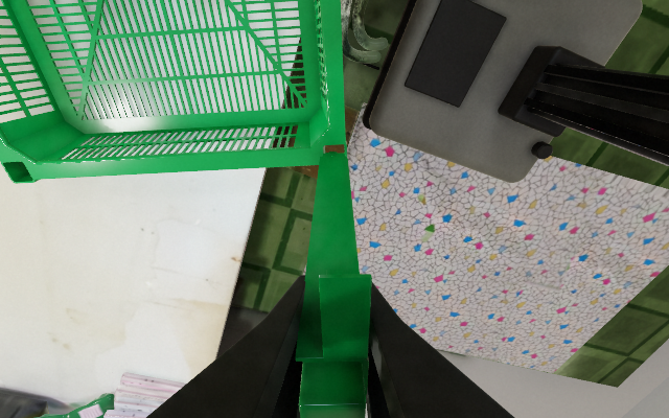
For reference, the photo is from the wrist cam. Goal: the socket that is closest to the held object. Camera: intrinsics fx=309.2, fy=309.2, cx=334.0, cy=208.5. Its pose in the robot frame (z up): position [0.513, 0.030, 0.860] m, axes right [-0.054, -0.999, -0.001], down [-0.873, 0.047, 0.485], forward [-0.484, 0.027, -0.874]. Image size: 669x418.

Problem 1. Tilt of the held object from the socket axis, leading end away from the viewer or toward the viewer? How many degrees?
Toward, 1°
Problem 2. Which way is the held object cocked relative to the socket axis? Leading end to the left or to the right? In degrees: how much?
0°
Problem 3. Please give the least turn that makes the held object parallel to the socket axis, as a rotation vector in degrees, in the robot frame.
[0, 1, 0]
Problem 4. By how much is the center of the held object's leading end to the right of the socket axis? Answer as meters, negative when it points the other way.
-0.0002
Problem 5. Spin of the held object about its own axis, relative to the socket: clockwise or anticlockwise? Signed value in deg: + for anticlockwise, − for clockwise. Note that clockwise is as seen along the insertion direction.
-2
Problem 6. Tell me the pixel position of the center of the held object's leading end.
(334, 163)
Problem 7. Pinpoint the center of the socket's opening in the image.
(334, 155)
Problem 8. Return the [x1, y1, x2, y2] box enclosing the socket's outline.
[323, 144, 345, 166]
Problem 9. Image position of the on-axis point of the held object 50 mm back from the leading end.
(334, 194)
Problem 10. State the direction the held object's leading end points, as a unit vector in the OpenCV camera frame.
[0.00, -0.49, 0.87]
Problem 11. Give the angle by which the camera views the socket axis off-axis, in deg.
19°
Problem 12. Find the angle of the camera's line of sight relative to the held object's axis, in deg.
21°
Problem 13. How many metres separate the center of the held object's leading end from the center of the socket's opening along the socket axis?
0.0098 m
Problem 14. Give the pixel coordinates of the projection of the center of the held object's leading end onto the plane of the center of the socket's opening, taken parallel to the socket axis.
(334, 158)
